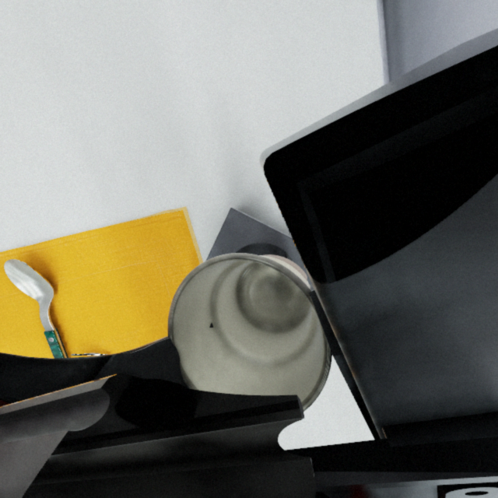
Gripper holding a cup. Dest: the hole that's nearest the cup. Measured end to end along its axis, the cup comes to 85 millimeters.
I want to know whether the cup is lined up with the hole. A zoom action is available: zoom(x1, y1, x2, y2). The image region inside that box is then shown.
zoom(180, 210, 390, 420)
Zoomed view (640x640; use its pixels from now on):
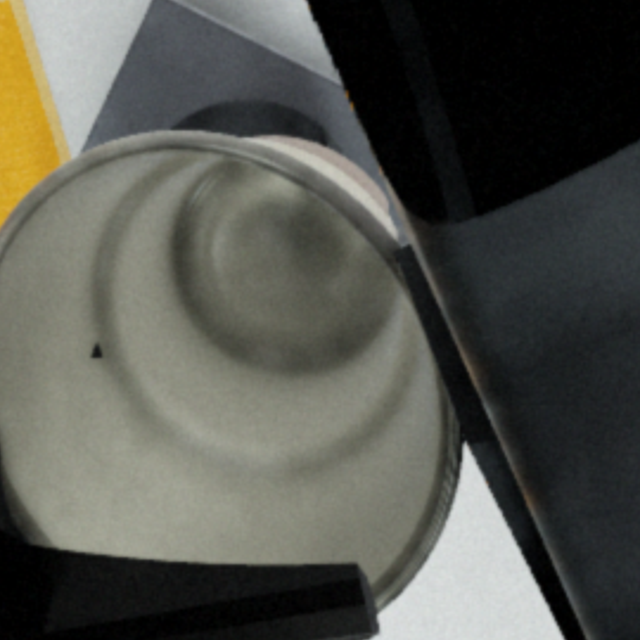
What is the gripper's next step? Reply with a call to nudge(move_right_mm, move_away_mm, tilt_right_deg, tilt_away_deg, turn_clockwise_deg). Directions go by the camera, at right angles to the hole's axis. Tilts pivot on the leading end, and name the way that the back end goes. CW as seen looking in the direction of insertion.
nudge(-6.6, -7.1, 14, 13, 0)
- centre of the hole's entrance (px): (246, 210)
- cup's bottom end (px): (279, 256)
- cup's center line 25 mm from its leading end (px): (261, 281)
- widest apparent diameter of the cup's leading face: 225 px
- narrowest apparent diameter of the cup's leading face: 209 px
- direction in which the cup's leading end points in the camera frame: [0.28, -0.02, 0.96]
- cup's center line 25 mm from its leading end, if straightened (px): (291, 299)
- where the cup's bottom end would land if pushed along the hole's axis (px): (271, 226)
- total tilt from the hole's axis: 18.9 degrees
